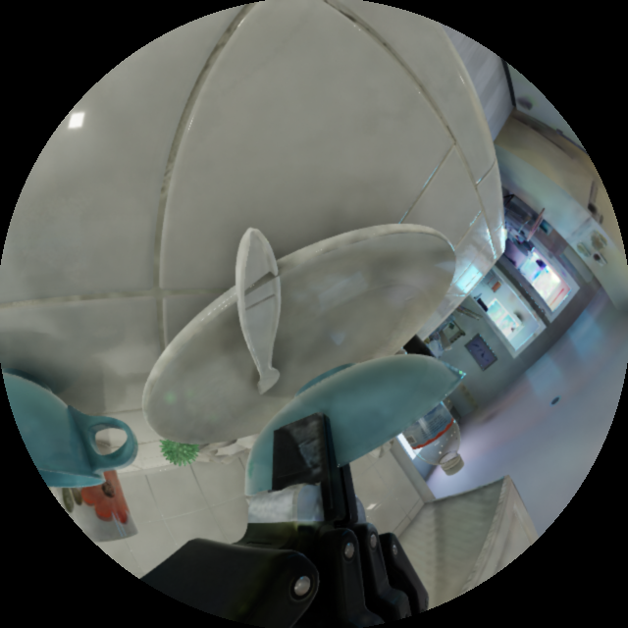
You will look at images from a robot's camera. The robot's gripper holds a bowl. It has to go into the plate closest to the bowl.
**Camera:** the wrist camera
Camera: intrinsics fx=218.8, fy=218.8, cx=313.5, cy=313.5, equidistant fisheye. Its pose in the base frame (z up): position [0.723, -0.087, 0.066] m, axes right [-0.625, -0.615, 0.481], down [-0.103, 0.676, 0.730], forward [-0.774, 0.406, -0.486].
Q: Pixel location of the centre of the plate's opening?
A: (326, 377)
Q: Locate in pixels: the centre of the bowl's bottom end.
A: (327, 383)
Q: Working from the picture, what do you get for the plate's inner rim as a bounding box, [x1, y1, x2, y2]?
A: [151, 235, 452, 440]
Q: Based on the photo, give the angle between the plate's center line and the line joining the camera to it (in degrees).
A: 77
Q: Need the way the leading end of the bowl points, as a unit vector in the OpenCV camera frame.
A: [-0.44, -0.71, 0.55]
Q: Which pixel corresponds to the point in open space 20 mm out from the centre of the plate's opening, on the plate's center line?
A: (342, 402)
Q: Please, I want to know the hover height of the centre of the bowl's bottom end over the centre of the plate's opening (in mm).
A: 4.2
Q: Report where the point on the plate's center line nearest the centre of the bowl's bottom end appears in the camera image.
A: (329, 382)
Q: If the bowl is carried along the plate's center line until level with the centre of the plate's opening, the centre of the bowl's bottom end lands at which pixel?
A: (324, 378)
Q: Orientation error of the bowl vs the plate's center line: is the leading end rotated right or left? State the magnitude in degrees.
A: 2 degrees right
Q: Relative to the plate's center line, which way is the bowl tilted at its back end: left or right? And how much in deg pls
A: 2 degrees left
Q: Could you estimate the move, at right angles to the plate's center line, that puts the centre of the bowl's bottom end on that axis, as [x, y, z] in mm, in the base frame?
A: [0.1, -2.0, 0.0]
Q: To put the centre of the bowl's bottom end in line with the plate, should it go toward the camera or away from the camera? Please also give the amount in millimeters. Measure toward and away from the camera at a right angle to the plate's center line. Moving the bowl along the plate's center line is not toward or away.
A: Unclear from this view: probably between 11.0 mm toward and 1.0 mm away. A closer look or another angle would help.
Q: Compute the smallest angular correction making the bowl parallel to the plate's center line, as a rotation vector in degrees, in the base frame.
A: [-1, -5, 0]
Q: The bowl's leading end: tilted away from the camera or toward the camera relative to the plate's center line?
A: Away
